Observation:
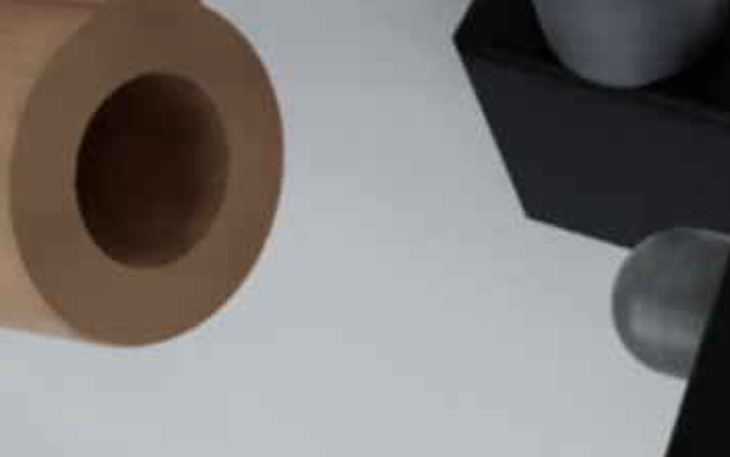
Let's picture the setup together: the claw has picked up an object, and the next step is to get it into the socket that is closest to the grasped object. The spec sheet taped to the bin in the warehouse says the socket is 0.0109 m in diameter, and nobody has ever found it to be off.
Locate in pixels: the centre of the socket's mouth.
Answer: (154, 170)
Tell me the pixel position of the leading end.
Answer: (629, 288)
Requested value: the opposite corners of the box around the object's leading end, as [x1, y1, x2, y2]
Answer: [588, 229, 668, 347]
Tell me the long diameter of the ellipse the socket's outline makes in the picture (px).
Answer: 199 px
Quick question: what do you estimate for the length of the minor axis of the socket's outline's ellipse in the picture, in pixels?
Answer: 152 px
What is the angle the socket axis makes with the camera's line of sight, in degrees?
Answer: 42°
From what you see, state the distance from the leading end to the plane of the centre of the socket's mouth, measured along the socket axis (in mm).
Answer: 34 mm
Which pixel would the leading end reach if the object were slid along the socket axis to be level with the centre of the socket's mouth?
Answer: (142, 224)
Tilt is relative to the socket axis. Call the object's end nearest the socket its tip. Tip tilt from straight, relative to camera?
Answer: 2° away from the camera.
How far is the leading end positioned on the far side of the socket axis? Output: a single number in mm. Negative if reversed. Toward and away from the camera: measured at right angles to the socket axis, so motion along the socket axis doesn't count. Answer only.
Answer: 0
